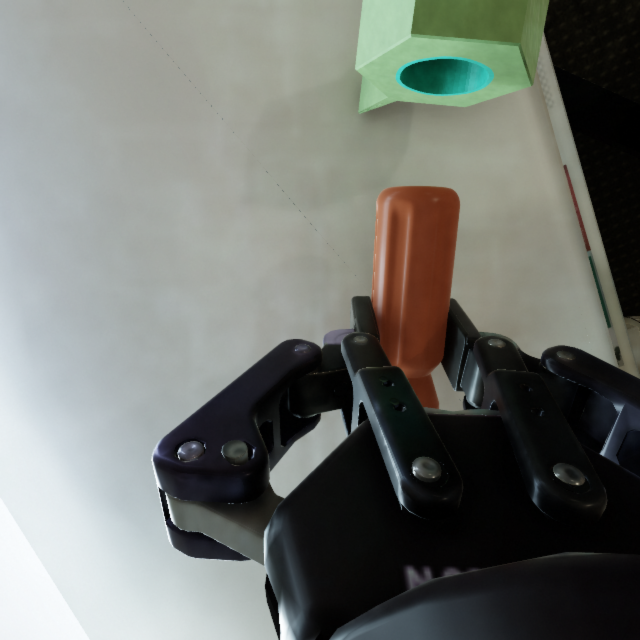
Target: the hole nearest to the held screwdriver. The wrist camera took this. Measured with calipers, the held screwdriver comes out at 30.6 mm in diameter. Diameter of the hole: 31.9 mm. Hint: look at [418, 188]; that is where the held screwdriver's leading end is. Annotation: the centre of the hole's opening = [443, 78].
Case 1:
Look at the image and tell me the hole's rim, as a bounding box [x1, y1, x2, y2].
[399, 58, 488, 94]
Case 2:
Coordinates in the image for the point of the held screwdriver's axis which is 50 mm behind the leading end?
[407, 320]
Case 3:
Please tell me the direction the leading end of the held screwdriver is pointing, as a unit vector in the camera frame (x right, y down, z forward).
[0.03, -0.97, -0.23]
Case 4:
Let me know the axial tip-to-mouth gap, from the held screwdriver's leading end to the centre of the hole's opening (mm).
40.8 mm
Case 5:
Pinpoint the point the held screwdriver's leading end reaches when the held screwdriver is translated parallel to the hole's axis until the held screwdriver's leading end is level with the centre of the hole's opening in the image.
[436, 67]
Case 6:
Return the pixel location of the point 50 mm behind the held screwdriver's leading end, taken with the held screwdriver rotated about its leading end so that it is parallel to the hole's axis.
[398, 320]
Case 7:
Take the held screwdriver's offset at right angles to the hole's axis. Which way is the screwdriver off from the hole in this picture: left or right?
left
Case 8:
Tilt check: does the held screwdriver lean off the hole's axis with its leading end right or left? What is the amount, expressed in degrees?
left, 3.9 degrees
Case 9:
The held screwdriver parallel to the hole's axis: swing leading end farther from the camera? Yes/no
yes
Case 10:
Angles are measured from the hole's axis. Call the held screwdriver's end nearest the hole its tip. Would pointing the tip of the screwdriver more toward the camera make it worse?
Yes
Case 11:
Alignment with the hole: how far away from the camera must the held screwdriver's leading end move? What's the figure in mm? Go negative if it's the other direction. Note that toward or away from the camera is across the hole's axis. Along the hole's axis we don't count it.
+9.4
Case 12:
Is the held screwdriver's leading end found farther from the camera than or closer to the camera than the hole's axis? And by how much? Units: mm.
closer, 9.4 mm
